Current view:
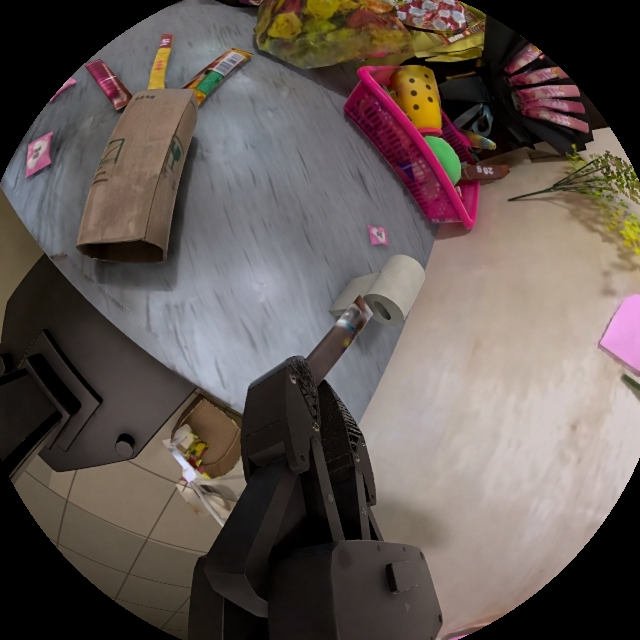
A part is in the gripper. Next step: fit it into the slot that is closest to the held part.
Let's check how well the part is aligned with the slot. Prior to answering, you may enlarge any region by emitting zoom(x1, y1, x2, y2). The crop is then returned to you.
zoom(280, 240, 430, 390)
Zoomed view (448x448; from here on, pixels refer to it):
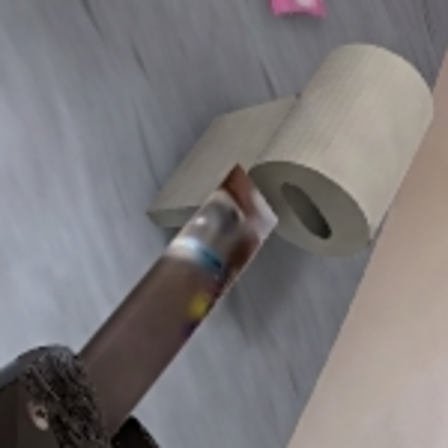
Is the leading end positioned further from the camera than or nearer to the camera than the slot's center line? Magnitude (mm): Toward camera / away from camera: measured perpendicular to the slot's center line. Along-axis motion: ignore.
3.1 mm further
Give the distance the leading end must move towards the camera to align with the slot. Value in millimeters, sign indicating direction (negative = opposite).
3.1
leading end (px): [258, 191]
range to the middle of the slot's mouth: 19.9 cm
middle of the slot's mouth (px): [306, 211]
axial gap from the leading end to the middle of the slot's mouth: 1.0 mm
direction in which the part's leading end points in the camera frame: [0.61, -0.70, 0.37]
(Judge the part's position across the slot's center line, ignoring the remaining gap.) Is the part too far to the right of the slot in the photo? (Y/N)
N
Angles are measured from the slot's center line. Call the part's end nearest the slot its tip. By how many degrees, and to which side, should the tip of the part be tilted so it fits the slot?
4° to the left
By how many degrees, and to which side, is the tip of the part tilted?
4° to the right
